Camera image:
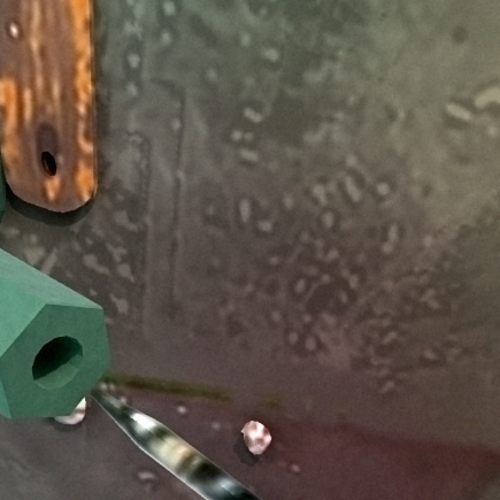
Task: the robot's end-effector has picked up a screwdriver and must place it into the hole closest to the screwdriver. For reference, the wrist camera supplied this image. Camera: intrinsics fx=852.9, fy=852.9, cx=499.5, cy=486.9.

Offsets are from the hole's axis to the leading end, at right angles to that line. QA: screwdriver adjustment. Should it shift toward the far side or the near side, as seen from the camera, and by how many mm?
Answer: Near side, 9.6 mm
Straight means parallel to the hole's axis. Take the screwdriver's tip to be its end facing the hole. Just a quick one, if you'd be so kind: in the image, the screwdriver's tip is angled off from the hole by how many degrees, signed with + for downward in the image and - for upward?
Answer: -5°
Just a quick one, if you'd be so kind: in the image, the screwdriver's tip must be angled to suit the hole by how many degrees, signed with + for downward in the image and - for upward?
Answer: +5°
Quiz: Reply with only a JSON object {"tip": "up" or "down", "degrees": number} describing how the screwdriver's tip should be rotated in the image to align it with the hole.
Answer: {"tip": "down", "degrees": 5}
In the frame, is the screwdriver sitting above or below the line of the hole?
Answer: Below
